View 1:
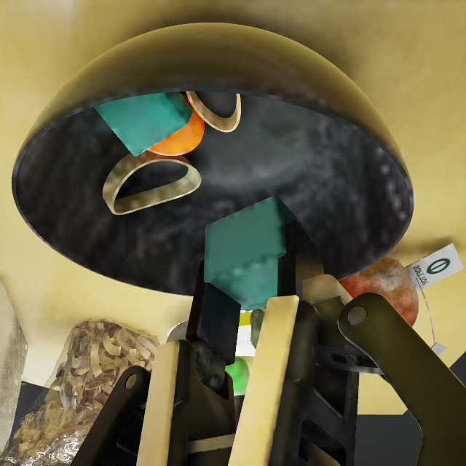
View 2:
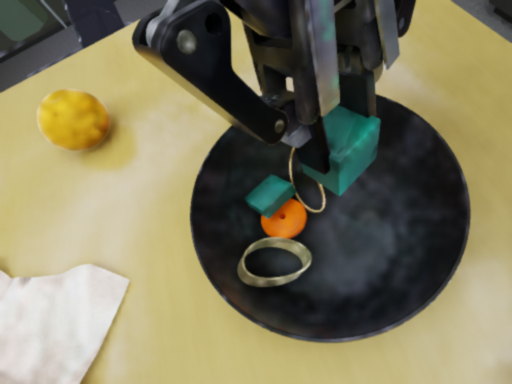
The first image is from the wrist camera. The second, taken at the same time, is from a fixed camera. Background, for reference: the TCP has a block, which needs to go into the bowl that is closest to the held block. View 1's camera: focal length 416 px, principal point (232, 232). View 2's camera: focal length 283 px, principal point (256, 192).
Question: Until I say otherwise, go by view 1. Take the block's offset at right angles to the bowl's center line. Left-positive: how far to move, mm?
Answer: 19.7 mm

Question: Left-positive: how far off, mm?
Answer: -19.7 mm

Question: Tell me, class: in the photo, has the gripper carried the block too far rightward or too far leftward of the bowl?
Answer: It has carried it too far rightward.

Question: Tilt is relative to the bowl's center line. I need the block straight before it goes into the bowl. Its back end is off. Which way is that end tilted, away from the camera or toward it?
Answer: Toward the camera.

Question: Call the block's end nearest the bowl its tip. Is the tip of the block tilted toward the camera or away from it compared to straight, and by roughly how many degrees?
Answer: Away from the camera, 8°

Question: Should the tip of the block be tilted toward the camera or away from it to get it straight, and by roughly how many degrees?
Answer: Toward the camera, 8°

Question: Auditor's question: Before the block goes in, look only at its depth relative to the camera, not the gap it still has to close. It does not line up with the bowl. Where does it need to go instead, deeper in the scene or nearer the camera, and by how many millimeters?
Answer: Deeper in the scene, 12.1 mm

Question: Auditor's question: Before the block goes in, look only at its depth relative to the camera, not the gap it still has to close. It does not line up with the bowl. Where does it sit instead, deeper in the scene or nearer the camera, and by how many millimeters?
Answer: Nearer the camera, 12.1 mm
